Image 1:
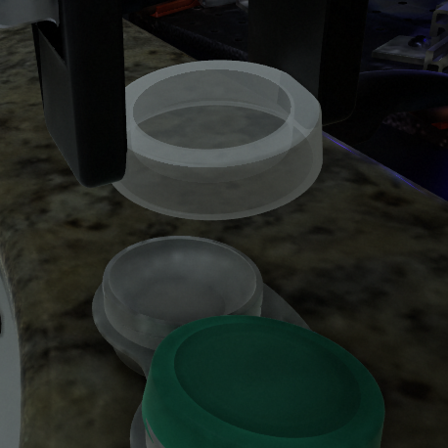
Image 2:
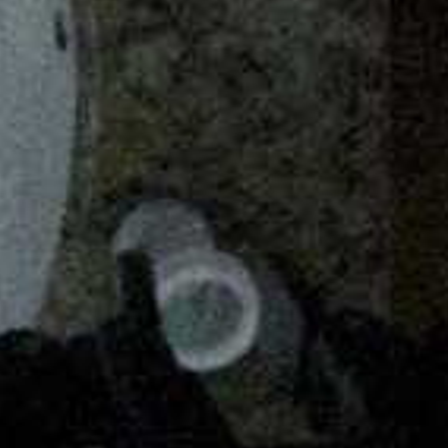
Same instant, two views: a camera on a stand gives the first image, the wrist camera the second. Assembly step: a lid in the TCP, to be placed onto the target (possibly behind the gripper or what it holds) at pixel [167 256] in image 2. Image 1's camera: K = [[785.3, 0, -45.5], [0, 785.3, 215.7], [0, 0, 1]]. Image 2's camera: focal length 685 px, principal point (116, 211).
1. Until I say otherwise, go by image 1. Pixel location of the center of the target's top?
(180, 276)

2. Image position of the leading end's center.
(209, 156)

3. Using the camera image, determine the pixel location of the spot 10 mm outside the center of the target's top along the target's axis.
(181, 228)

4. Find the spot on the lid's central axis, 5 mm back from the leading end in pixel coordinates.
(209, 128)

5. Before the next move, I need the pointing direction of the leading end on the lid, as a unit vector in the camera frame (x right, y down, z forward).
[0.19, 0.78, 0.60]

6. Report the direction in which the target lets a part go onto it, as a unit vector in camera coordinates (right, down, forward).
[0.14, 0.85, 0.51]

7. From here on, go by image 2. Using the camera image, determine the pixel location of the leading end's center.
(196, 303)

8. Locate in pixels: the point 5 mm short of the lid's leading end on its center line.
(199, 312)

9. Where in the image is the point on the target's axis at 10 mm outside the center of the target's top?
(174, 267)

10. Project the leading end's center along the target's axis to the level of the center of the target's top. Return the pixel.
(175, 272)

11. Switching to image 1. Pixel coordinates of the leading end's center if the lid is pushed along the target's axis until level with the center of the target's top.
(205, 289)

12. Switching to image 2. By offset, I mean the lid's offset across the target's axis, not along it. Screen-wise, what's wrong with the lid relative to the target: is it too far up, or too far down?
It's too far down on the screen.

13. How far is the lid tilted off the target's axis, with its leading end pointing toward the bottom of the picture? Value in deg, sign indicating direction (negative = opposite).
-6

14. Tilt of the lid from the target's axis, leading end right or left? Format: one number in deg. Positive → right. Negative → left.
4

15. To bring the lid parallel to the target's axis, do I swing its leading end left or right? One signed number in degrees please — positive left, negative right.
4
